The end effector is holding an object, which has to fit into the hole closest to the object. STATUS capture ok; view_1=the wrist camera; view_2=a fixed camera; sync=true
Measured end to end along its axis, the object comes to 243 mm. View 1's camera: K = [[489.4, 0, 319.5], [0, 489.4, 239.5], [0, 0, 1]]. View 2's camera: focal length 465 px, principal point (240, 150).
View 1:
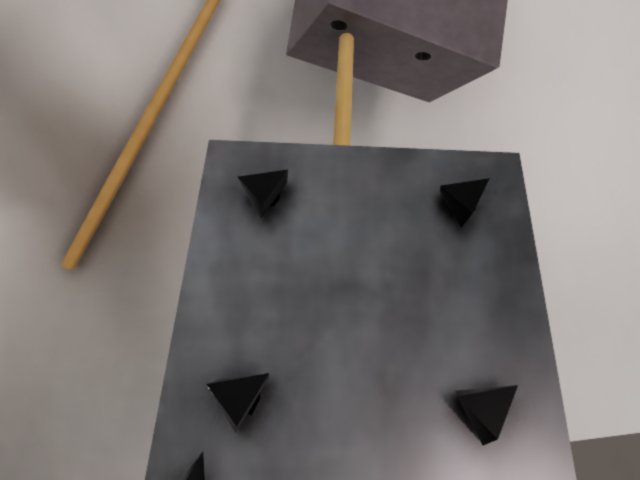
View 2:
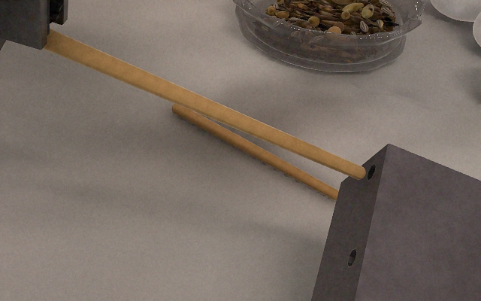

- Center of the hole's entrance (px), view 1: (338, 25)
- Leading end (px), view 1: (346, 35)
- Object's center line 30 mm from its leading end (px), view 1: (342, 120)
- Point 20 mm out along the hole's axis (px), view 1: (329, 83)
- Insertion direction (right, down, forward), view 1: [0.15, -0.98, 0.09]
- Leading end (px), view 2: (363, 174)
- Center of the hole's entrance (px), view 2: (371, 172)
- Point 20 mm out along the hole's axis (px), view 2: (320, 151)
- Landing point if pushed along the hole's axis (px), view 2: (371, 177)
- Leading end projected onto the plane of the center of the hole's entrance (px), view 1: (348, 26)
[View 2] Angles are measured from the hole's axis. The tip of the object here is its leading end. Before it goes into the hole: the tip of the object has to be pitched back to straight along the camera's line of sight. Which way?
Toward the lens
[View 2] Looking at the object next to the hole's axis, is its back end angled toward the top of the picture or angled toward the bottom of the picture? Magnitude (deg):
Up, 1°
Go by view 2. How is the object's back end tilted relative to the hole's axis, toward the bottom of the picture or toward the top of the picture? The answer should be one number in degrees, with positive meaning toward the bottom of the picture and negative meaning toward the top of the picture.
-1
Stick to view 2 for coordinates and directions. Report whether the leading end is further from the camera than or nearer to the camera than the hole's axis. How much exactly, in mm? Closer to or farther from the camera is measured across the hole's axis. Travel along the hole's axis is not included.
Nearer, 2.4 mm
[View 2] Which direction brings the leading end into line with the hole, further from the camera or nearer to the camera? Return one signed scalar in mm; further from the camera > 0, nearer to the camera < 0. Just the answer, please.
+2.4
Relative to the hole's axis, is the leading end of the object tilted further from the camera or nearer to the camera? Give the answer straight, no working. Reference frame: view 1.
Further
